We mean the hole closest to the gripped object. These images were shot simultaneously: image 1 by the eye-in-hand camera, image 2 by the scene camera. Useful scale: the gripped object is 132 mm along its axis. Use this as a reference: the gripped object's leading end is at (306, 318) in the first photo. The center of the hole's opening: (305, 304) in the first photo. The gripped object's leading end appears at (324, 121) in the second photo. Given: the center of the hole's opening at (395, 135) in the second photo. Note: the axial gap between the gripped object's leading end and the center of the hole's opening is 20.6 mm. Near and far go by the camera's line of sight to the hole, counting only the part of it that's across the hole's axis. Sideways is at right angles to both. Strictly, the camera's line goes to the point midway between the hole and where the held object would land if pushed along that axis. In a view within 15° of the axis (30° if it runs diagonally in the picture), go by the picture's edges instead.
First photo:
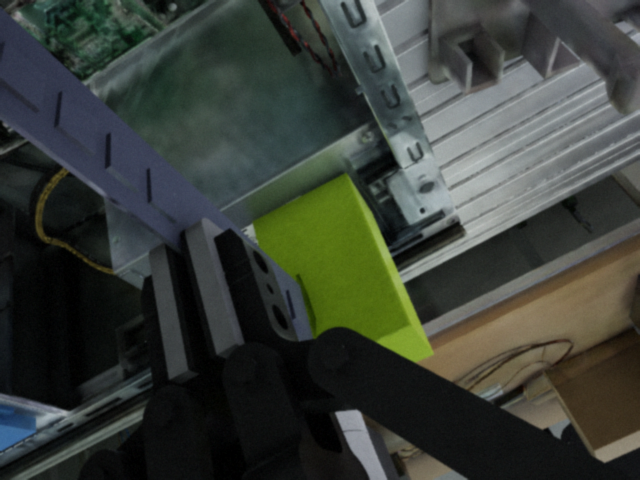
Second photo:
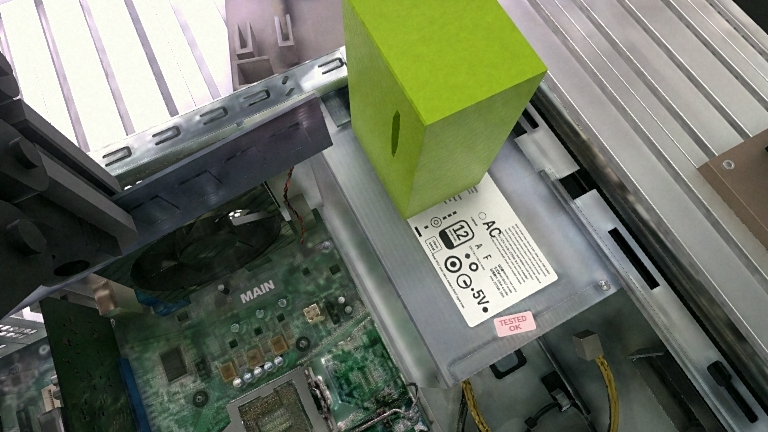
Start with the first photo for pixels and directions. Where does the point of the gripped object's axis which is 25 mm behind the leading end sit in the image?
(272, 288)
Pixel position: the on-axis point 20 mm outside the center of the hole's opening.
(284, 286)
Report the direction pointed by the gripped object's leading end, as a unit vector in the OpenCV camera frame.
[0.43, 0.50, 0.75]
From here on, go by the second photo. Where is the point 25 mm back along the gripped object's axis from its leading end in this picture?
(244, 163)
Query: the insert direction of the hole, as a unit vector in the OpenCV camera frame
[0.89, -0.43, 0.17]
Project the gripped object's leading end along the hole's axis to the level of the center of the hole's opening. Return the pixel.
(390, 93)
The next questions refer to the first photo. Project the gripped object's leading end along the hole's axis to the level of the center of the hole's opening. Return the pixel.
(328, 336)
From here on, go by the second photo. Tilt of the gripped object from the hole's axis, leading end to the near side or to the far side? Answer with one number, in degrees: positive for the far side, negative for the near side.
-3
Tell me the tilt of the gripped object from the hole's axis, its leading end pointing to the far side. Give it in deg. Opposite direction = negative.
-3
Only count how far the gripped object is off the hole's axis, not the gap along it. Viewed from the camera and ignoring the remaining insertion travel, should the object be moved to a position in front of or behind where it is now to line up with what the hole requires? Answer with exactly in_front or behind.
behind
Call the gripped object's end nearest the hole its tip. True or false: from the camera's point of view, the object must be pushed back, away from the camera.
True
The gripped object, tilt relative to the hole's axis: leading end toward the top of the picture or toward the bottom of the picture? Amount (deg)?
3° up
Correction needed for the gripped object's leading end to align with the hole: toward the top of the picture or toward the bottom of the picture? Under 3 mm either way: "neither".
down
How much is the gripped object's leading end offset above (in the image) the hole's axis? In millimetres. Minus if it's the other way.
12
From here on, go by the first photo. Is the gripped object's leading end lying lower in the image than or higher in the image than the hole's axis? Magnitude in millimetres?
4 mm lower
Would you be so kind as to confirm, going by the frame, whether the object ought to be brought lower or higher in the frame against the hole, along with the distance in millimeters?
Higher, 4 mm
